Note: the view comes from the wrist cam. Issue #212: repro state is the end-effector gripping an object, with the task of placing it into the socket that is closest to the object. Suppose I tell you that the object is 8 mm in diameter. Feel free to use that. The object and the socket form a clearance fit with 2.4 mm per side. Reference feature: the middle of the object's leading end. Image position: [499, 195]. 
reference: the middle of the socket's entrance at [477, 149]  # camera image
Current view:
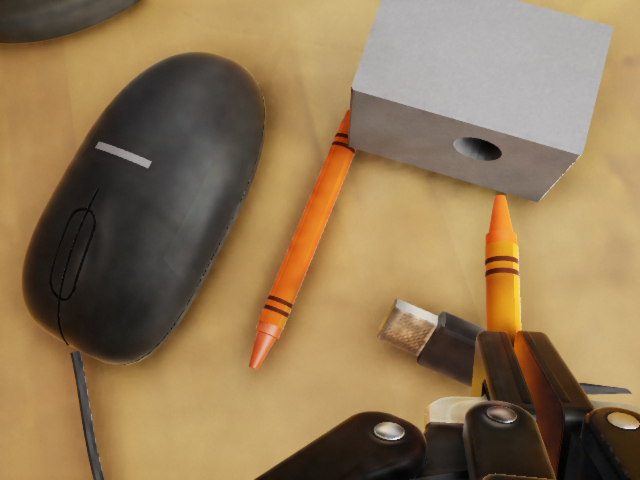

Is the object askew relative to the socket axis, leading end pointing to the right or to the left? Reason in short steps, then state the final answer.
Leading end at [499, 195]
30 mm back along its center line: [503, 310]
If it were straight, that would be at [469, 307]
The difference has a component of 32.8 px to the right
At about 4.3 px/mm, that's 32.8 / 4.3 = 7.6 mm
Its rear end leans asin(7.6 / 30) = 15° that way, so its leading end points to the left
Answer: Left

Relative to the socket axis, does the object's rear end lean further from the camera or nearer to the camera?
Nearer

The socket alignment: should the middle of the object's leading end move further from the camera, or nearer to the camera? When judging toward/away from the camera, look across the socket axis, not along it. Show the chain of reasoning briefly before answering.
Leading end at [499, 195], socket at [477, 149]
Gap along the axis ≈ 11.5 mm
Pushed straight in, it lands at [510, 155]
Its miss has a component of 2.2 px nearer to the camera
Scale that way ≈ 1.65 px/mm
Offset = 2.2 / 1.65 = 1.3 mm
Answer: Further
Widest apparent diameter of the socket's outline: 50 px
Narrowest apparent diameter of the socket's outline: 21 px
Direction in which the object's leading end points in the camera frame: [0.07, -0.93, 0.37]
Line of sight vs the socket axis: 65 degrees
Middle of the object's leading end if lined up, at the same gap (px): [465, 189]
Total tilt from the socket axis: 16 degrees
